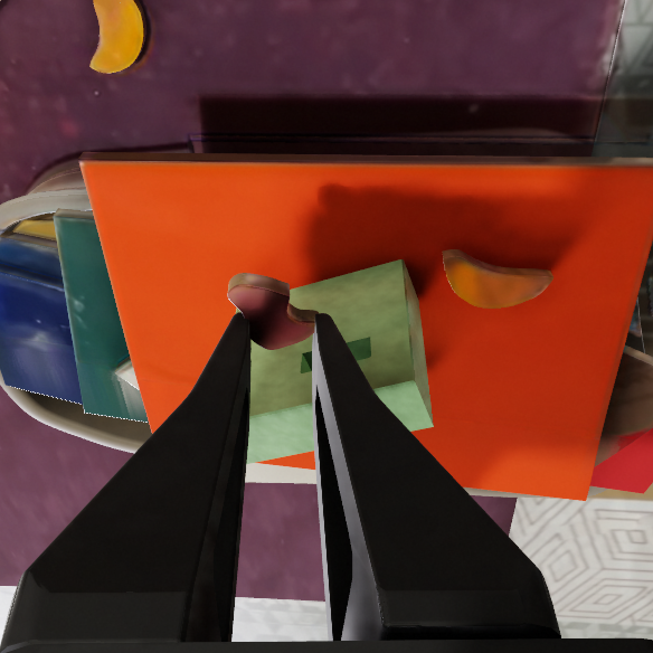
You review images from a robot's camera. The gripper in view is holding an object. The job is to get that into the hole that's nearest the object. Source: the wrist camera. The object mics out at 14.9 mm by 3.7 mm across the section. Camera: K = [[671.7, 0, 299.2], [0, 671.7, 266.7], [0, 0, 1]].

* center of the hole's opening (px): (335, 355)
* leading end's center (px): (294, 338)
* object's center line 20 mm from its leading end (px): (244, 283)
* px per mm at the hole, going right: 4.0
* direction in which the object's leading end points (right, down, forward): [0.49, 0.61, 0.63]
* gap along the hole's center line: 21 mm
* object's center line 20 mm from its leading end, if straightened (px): (257, 267)
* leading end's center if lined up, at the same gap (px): (305, 293)
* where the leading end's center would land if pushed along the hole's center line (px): (328, 401)
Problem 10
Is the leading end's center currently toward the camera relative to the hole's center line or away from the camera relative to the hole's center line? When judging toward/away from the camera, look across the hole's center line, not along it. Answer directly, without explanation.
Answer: toward
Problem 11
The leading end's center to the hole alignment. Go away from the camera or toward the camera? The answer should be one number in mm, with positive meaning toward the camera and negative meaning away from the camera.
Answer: -13
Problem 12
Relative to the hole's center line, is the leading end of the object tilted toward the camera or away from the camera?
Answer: away
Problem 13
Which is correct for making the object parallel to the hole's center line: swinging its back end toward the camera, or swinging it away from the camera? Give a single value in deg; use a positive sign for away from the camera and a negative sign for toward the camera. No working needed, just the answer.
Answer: 7
